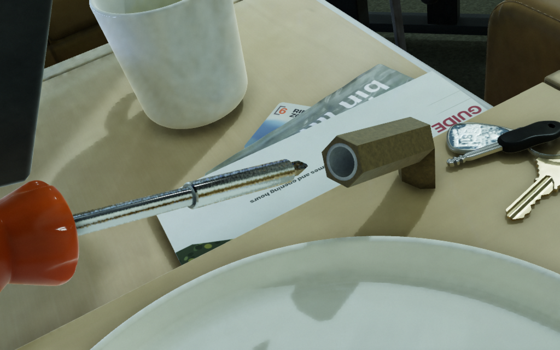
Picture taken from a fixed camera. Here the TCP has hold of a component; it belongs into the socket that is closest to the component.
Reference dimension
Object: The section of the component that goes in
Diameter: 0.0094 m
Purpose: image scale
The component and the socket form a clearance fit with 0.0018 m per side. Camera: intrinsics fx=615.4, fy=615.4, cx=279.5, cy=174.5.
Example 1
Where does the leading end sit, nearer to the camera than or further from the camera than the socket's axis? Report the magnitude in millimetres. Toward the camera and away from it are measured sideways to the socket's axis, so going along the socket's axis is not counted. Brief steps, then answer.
Leading end at [307, 165], socket at [341, 161]
Gap along the axis ≈ 16.4 mm
Pushed straight in, it lands at [331, 158]
Its miss has a component of 8.2 px further from the camera
Scale that way ≈ 1.88 px/mm
Offset = 8.2 / 1.88 = 4.4 mm
So: further, 4.4 mm
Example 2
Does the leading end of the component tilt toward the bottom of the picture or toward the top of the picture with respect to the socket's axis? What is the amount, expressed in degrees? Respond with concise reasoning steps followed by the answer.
Leading end at [307, 165]
50 mm back along its center line: [207, 191]
If it were straight, that would be at [213, 193]
The difference has a component of 3.7 px toward the top of the picture
At about 2.91 px/mm, that's 3.7 / 2.91 = 1.3 mm
Its rear end leans asin(1.3 / 50) = 1° that way, so its leading end points toward the bottom of the picture
So: down, 1 degree
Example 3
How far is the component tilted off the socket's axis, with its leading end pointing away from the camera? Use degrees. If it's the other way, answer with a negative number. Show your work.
If it were straight, the component would be seen about 42° from end-on
It's seen about 45° from end-on
Its rear end leans 45 - 42 = 3° further from the camera, so its leading end points nearer to the camera
So: -3
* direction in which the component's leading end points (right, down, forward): [0.72, -0.19, 0.67]
